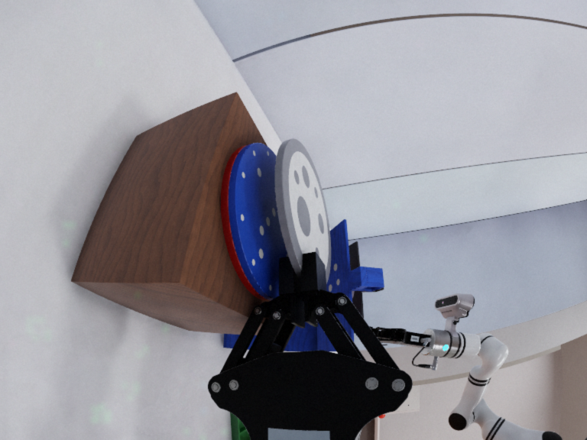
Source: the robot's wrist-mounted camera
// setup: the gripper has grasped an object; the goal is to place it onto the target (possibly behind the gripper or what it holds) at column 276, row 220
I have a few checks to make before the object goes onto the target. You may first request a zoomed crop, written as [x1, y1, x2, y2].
[120, 70, 390, 340]
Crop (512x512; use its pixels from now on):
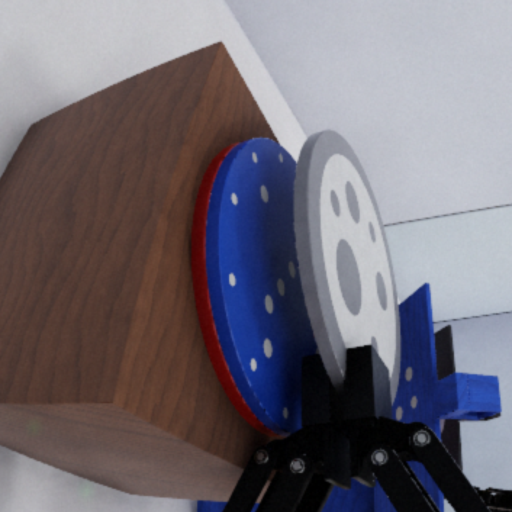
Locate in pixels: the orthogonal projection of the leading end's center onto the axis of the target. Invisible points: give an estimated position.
[344, 277]
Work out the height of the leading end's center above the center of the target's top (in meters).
0.0155 m
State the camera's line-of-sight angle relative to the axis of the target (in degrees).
69 degrees
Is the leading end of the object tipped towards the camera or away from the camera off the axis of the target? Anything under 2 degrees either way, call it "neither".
neither
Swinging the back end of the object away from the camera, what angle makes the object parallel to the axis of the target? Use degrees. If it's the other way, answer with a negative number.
1
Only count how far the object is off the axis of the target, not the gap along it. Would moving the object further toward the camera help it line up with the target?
Yes
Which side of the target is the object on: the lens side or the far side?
the far side
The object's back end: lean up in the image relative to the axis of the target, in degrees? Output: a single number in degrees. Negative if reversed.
1
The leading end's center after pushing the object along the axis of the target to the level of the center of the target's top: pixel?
[308, 281]
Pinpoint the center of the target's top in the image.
[296, 284]
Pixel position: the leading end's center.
[353, 273]
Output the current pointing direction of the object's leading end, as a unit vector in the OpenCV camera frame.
[-0.93, 0.17, 0.32]
